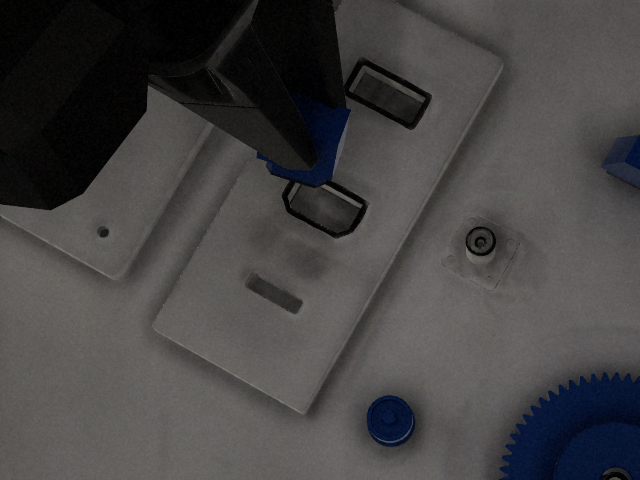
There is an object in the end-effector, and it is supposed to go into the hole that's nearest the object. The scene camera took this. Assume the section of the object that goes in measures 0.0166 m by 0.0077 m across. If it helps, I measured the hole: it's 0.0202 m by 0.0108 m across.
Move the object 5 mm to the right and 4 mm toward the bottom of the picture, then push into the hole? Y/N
No. Swing the object's rear end 10° to the left and 20° toward the bottom of the picture, pivoting on its leading end. Twist it 13° clockwise, as seen from its rear end. Then make that move, and push it straight in.

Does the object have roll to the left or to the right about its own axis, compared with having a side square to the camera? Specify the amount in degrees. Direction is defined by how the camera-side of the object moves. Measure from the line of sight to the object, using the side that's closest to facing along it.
9° left
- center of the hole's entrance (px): (323,204)
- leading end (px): (297,170)
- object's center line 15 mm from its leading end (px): (302,139)
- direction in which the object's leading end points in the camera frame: [-0.10, 0.51, 0.86]
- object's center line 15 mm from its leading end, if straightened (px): (292,157)
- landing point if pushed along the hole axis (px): (304,190)
